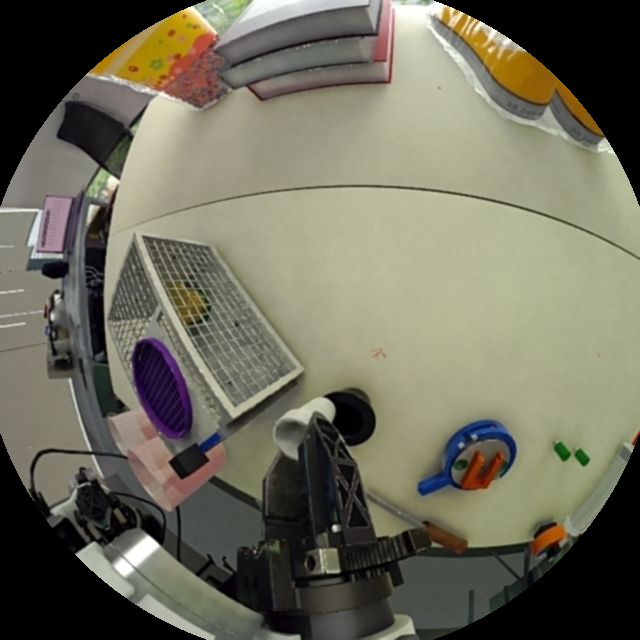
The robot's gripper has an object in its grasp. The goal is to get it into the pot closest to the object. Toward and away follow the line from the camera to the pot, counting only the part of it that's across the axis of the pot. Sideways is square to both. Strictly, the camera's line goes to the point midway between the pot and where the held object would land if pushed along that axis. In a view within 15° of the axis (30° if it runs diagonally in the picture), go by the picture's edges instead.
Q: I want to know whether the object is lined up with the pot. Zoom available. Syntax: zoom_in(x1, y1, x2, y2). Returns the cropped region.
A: zoom_in(280, 340, 390, 450)
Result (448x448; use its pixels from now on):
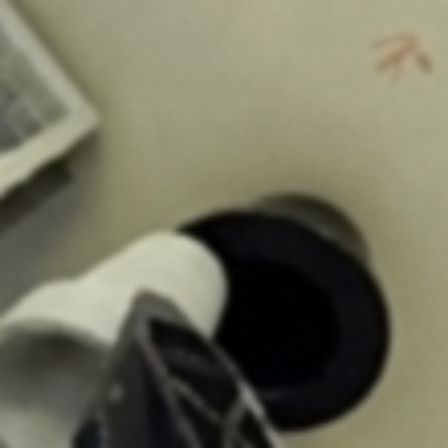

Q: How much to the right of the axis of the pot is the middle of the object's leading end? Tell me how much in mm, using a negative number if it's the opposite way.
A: -18.2

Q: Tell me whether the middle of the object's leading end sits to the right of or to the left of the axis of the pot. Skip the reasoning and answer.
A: left

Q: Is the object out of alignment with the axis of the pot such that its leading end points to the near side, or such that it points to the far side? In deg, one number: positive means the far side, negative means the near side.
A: -1.1

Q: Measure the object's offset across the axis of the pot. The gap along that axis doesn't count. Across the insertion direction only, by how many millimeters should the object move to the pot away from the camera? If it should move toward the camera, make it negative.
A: +3.8 mm

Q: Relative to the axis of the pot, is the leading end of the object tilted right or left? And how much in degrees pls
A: right, 0.1 degrees
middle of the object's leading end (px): (173, 281)
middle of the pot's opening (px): (258, 330)
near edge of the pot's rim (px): (298, 272)
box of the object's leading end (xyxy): [122, 231, 227, 329]
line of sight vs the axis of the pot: 33.8 degrees
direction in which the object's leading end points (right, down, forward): [0.36, -0.12, 0.92]
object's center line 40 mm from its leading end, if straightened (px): (80, 397)
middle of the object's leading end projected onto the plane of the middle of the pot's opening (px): (186, 265)
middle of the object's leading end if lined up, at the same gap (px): (248, 348)
